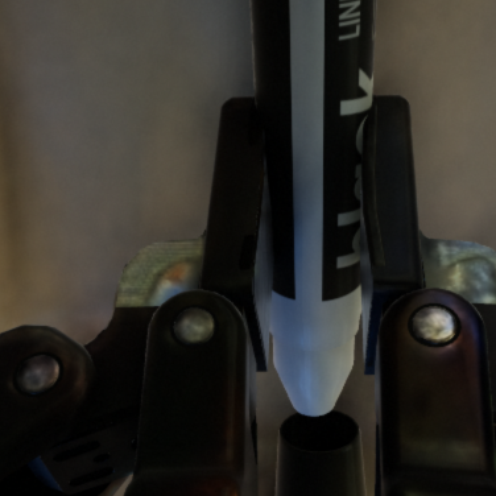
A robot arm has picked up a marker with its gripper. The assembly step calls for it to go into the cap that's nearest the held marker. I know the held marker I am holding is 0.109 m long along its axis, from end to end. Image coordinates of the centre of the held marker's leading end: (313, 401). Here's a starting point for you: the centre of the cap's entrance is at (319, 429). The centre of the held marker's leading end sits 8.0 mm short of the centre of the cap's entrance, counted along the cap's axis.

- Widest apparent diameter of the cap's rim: 76 px
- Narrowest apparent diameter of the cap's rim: 42 px
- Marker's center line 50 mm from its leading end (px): (313, 155)
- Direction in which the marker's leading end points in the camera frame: [0.02, 0.83, 0.56]
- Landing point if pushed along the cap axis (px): (314, 438)

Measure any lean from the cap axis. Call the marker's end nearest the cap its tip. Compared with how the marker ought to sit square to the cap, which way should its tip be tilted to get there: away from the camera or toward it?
Toward it

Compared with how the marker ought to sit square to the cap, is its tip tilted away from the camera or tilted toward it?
Away from the camera

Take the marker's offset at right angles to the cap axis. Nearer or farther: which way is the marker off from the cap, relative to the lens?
Nearer

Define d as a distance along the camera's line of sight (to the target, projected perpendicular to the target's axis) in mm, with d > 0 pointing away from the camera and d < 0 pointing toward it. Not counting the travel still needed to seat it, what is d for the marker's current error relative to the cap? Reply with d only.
-2.8

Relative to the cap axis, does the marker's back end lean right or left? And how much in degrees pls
Right, 1°
